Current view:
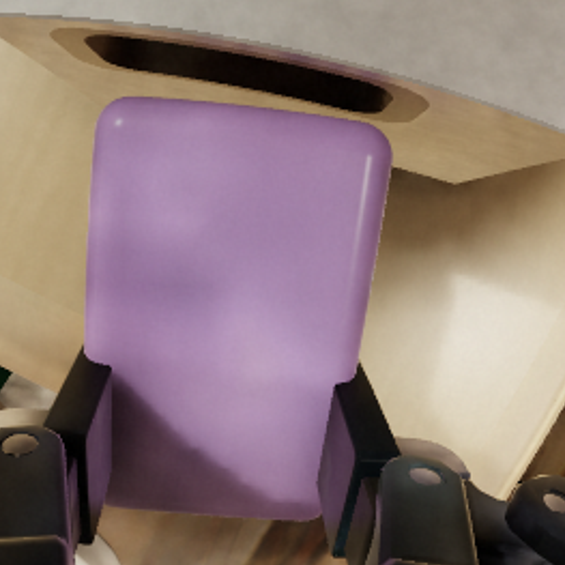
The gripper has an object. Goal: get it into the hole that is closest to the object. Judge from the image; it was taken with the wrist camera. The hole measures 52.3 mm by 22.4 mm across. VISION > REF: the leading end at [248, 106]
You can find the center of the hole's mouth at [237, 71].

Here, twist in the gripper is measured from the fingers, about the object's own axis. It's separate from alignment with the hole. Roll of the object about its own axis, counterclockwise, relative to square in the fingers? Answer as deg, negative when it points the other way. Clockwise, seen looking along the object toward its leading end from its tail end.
+0.3
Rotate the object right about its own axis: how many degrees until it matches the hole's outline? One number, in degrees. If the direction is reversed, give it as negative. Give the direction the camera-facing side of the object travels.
-5.6
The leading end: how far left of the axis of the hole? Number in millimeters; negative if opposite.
-3
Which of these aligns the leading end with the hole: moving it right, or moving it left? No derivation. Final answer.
left
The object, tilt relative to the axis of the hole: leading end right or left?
left
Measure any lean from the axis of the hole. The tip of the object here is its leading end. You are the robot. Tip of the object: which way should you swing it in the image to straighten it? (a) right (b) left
a
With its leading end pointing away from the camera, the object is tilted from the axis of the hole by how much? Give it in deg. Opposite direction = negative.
-8.2
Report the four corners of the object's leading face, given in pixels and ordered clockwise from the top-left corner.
[106, 93], [390, 125], [368, 126], [123, 99]
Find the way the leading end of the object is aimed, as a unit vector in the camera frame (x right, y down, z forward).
[0.13, -0.92, -0.38]
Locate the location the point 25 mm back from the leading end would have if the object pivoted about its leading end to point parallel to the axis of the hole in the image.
[216, 247]
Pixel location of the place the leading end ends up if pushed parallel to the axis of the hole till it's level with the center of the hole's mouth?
[255, 75]
